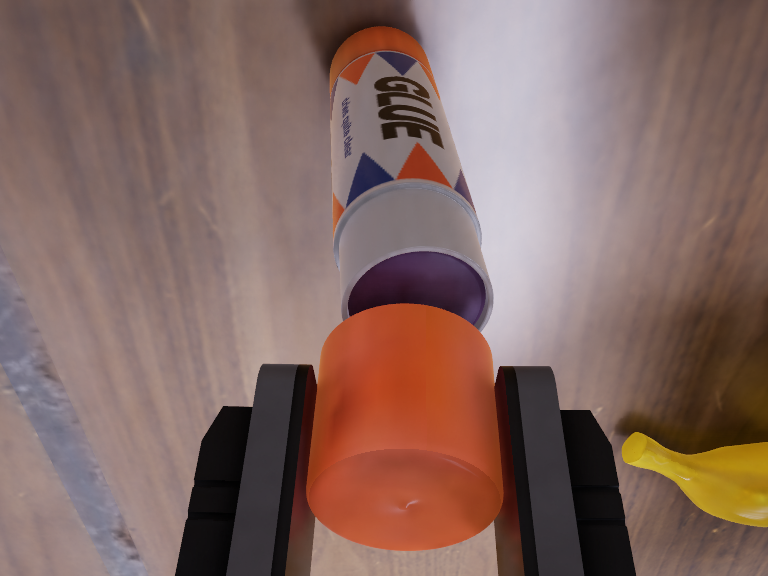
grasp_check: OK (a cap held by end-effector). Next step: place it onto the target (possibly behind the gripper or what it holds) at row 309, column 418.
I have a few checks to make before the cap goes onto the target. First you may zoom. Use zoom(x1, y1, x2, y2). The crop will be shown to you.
zoom(230, 180, 600, 550)
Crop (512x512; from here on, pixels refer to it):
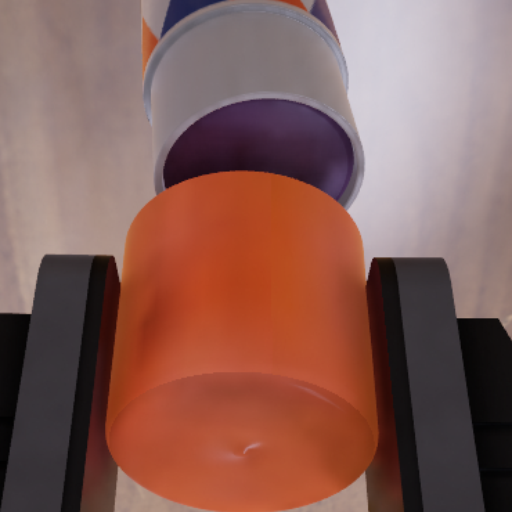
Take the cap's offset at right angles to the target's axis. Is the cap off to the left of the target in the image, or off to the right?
It's off to the left.
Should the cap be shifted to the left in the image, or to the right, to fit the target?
It should be shifted to the right.
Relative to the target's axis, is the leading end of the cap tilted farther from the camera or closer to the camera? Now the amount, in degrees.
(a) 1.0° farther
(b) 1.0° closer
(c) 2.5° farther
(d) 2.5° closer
d
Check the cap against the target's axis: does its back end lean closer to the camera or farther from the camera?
farther
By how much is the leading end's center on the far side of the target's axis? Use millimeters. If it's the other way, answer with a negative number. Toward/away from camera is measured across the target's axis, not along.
5
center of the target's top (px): [260, 178]
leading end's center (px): [243, 255]
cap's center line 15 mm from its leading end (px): [242, 365]
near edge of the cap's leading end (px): [229, 170]
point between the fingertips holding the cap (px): [242, 354]
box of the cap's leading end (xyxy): [124, 170, 362, 328]
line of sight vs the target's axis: 41.4°
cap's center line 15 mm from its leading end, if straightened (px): [257, 360]
